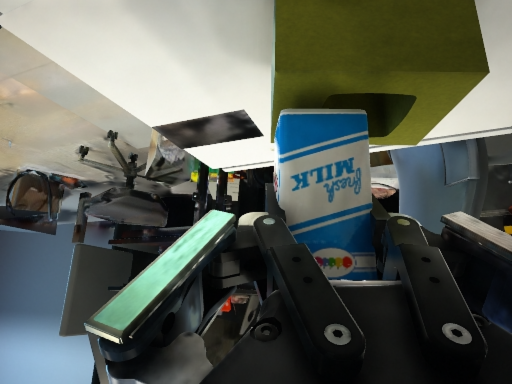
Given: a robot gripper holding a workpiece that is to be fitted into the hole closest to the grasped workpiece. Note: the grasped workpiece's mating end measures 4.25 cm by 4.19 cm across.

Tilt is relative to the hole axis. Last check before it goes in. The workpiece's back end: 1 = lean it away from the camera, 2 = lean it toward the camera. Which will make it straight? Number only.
2

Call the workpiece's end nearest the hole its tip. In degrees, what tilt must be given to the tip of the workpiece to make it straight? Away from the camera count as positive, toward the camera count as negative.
+7°

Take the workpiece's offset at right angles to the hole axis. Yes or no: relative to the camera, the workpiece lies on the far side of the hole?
No

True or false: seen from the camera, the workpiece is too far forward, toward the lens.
True

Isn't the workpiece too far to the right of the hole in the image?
No

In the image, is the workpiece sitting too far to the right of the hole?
No
